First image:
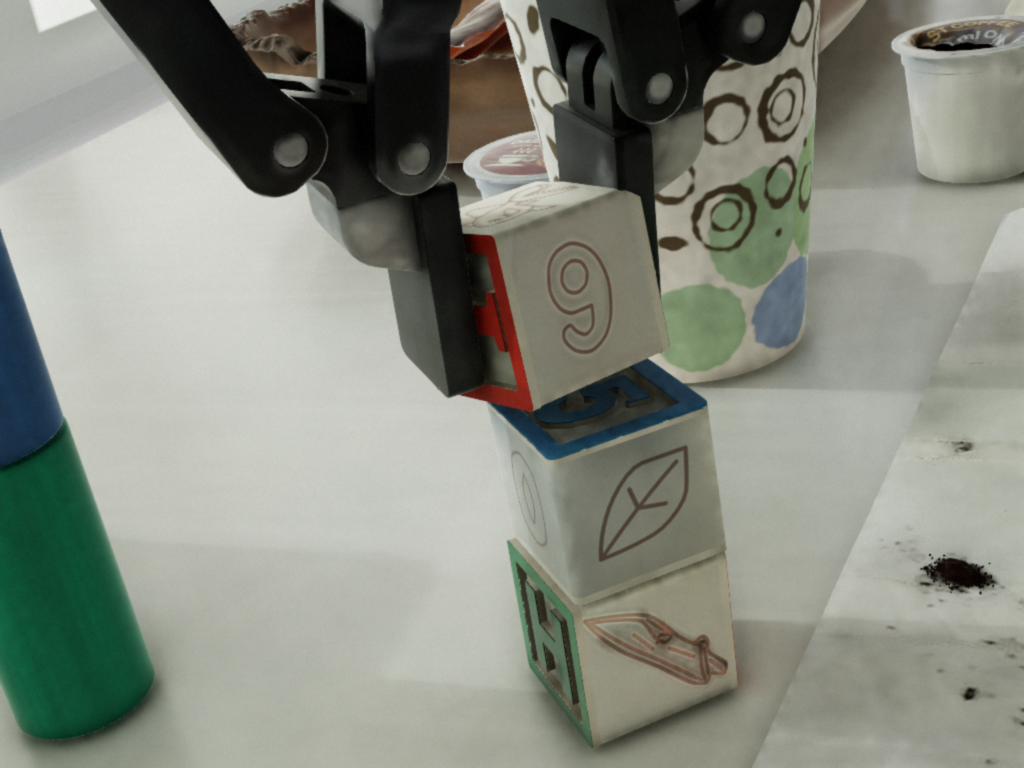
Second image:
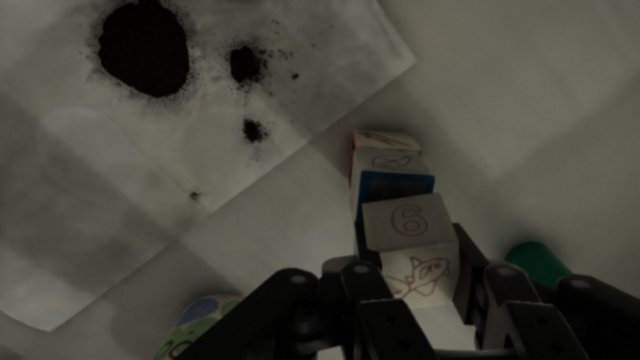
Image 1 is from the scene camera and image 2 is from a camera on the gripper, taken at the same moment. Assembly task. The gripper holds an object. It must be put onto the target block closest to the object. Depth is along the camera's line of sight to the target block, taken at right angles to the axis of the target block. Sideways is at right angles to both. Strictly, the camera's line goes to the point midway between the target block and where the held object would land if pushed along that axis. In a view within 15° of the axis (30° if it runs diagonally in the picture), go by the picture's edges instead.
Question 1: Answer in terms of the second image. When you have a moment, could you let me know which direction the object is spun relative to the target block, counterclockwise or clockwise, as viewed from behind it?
Counterclockwise
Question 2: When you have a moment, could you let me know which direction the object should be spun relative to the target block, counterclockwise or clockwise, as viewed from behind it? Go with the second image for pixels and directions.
Clockwise
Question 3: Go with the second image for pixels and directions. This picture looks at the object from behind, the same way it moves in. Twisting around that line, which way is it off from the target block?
Counterclockwise.
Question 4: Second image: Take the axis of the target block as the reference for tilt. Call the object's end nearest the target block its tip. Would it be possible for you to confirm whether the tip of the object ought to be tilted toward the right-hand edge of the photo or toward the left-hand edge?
It ought to be tilted toward the left-hand edge.
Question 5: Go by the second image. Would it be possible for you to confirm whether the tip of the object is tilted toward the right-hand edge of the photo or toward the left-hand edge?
It is tilted toward the right-hand edge.
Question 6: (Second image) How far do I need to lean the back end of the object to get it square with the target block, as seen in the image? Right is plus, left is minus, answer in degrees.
4°
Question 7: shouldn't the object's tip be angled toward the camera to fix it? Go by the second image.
no
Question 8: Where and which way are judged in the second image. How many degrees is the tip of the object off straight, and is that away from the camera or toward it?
8°, toward the camera
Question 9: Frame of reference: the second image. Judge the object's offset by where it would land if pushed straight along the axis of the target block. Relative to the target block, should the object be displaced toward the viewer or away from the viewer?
Toward the viewer
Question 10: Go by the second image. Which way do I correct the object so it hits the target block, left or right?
left
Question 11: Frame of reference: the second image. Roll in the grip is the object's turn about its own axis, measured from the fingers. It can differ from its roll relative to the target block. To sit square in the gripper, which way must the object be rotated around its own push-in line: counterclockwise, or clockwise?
It must be rotated clockwise, by 12 degrees.
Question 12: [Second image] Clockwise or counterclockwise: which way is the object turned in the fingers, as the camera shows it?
counterclockwise
